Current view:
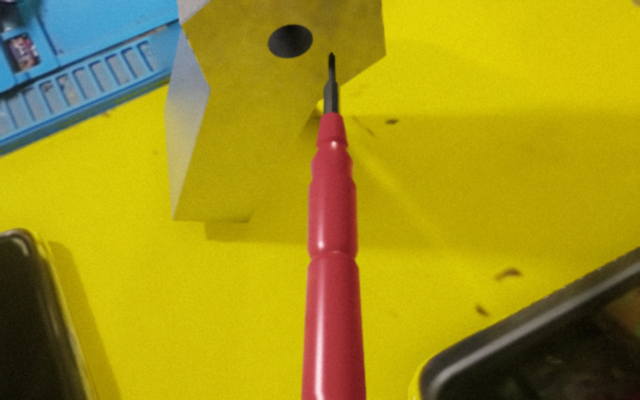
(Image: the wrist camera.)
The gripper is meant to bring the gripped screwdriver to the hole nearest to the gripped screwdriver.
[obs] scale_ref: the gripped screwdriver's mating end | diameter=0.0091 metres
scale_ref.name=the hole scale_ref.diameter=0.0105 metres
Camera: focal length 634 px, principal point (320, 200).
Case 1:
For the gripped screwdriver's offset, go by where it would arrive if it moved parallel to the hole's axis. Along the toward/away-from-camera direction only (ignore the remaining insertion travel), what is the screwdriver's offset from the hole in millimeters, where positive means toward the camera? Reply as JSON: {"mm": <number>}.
{"mm": -4}
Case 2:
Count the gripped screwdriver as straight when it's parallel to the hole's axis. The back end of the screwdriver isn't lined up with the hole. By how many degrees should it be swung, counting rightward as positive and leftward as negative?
+11°
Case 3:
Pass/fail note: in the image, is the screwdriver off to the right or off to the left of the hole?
Off to the right
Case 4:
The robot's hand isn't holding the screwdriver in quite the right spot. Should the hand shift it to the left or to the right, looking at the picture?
It should shift it to the left.
